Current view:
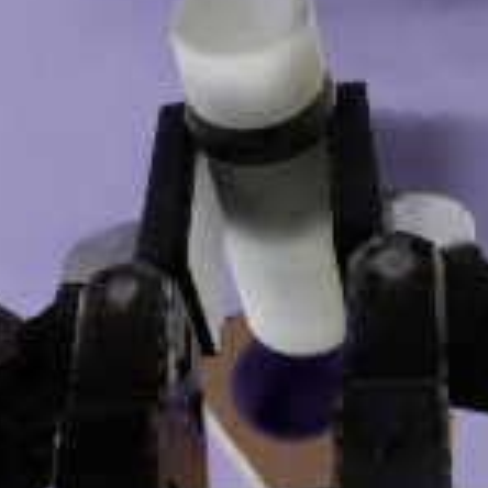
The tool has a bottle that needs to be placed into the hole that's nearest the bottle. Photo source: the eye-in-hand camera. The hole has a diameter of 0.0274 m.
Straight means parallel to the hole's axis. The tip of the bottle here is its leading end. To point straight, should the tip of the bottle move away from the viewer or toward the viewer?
away

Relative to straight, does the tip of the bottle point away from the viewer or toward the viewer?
toward

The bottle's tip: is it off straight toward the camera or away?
Toward, by 5.9°.

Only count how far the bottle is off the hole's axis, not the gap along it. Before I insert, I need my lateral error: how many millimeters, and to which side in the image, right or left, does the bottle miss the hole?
6.1 mm, right
